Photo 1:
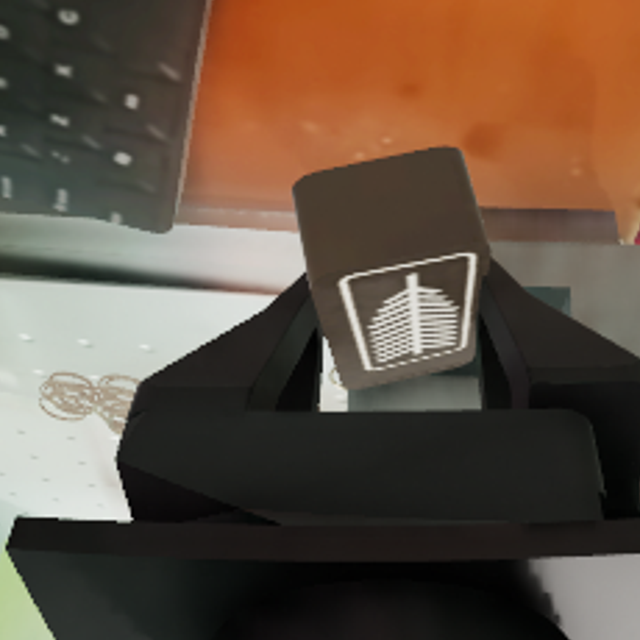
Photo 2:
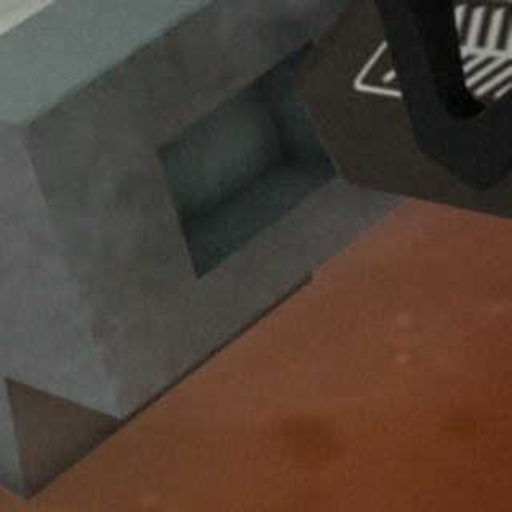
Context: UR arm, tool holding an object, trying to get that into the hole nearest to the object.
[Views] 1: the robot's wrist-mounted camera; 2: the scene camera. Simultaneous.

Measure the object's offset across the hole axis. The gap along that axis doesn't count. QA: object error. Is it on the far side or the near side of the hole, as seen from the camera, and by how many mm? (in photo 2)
Far side, 19.7 mm
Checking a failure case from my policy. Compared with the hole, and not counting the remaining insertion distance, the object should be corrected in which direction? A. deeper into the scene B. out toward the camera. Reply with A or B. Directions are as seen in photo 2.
B
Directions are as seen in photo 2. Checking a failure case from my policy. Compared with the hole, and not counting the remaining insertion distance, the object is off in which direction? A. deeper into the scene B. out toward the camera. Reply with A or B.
A
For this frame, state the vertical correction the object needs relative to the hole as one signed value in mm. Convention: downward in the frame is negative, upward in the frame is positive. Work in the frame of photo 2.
-18.4 mm
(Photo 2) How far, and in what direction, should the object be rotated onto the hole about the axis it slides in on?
14 degrees clockwise
